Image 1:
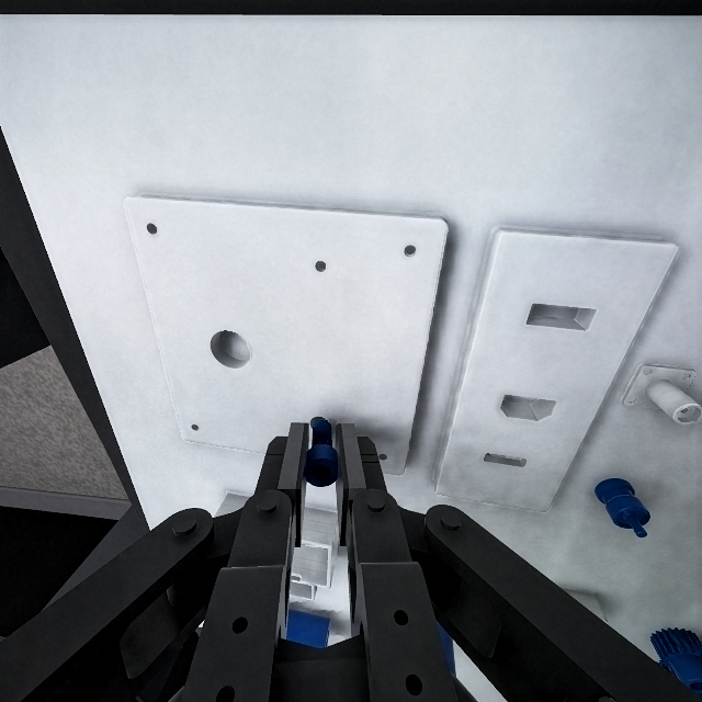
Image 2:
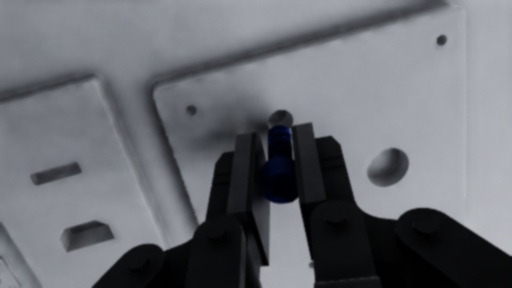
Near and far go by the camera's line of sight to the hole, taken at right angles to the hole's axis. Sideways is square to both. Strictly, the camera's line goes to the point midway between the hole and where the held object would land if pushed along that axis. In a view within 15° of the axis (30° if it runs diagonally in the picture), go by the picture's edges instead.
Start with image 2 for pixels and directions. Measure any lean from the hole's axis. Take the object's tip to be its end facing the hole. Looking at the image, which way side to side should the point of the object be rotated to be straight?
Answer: Left

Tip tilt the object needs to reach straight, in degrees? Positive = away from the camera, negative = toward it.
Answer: +5°

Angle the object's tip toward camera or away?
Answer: away

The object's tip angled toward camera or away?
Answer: toward

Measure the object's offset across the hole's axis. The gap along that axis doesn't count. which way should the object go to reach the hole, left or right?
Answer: right

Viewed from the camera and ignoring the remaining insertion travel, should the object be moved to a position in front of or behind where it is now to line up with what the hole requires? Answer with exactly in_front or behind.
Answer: in_front
